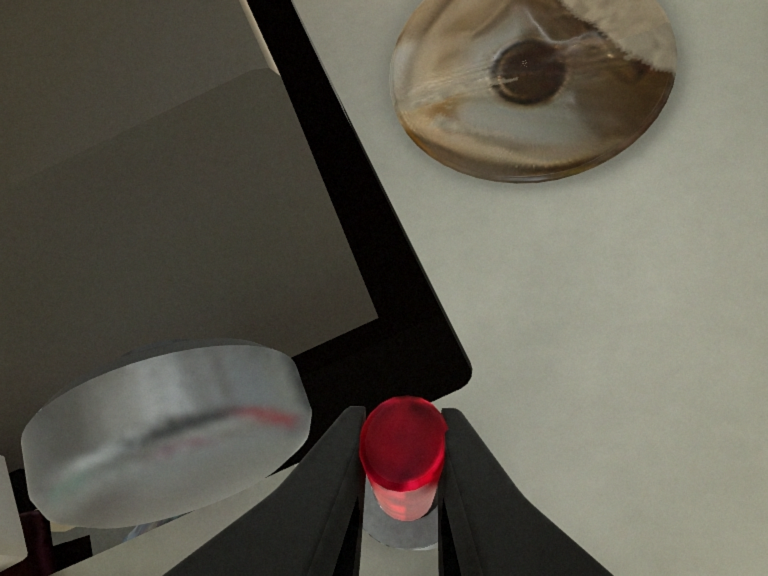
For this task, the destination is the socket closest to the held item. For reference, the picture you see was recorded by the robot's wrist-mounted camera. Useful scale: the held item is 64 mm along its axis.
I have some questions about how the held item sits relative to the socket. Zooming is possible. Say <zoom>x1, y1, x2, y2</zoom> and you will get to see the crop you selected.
<zoom>290, 386, 480, 576</zoom>
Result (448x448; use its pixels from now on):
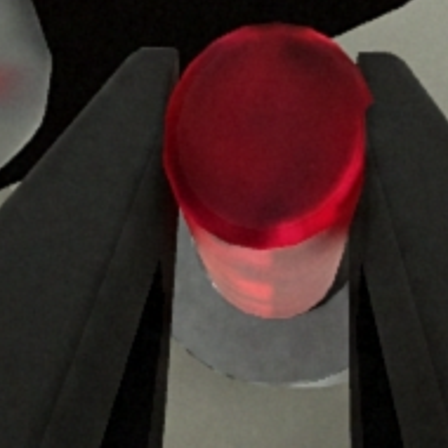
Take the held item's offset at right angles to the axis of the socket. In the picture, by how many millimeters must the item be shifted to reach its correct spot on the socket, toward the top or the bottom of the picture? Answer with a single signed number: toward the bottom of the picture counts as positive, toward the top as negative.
-3.0 mm
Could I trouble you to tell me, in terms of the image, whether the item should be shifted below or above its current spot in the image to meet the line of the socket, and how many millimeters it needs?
Above, 3.0 mm
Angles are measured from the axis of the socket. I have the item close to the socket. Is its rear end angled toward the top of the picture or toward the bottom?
Top
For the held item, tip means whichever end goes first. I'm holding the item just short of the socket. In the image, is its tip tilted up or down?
Down
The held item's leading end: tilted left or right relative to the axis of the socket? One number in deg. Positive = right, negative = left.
-7
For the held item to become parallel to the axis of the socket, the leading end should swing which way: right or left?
right
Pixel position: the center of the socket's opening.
(275, 228)
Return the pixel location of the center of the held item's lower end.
(271, 252)
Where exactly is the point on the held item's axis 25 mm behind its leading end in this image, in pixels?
(257, 216)
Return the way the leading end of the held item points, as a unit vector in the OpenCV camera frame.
[0.07, 0.41, 0.91]
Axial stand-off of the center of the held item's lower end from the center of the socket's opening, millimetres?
Unclear when looking along the axis: roughly 0 to 17 mm. A look from the side would settle it.
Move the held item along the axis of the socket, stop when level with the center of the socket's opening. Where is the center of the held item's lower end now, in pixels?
(282, 258)
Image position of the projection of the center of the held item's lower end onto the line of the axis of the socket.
(263, 222)
